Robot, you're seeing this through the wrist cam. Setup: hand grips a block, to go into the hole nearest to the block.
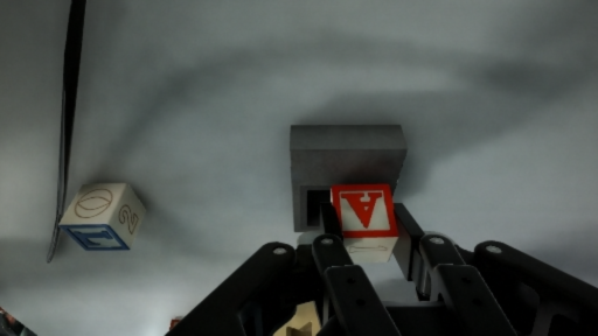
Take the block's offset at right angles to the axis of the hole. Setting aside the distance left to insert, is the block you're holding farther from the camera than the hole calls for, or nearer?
Nearer

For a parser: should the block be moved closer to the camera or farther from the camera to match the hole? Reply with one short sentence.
It should be moved farther from the camera.

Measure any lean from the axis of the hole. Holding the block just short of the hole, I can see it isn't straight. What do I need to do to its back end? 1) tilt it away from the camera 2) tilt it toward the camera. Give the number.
2

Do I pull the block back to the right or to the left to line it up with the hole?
left

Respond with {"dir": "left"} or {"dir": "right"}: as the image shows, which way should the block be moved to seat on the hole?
{"dir": "left"}
